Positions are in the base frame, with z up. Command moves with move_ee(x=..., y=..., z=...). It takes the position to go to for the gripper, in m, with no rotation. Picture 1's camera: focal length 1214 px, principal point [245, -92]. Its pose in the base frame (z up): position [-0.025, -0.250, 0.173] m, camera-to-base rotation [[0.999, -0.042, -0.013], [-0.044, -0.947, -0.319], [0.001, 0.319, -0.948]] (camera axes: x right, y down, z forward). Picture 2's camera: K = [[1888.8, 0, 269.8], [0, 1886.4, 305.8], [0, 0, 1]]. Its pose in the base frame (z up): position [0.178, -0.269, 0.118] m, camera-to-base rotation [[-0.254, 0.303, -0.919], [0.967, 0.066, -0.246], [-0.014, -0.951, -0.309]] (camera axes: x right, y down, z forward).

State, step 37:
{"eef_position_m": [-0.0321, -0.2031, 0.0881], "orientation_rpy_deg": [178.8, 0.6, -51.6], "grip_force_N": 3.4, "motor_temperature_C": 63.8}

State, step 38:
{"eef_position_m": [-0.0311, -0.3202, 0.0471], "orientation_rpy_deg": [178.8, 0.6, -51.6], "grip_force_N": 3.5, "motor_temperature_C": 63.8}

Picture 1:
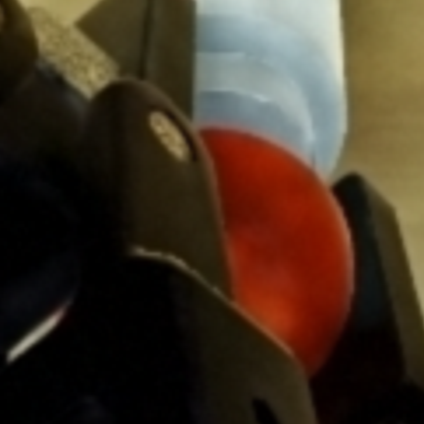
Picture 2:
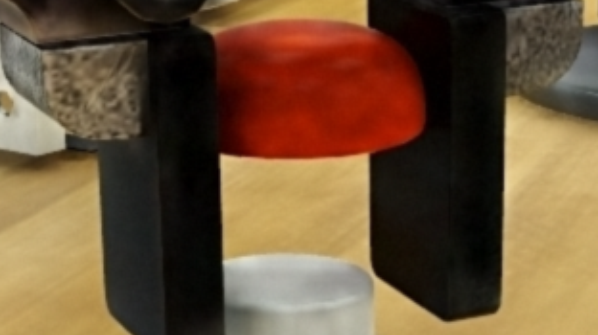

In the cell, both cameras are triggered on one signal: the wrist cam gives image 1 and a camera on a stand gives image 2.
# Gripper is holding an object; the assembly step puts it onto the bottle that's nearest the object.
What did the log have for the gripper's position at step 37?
[-0.0321, -0.2031, 0.0881]

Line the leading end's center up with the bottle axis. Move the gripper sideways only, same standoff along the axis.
move_ee(x=-0.0297, y=-0.3219, z=0.0471)
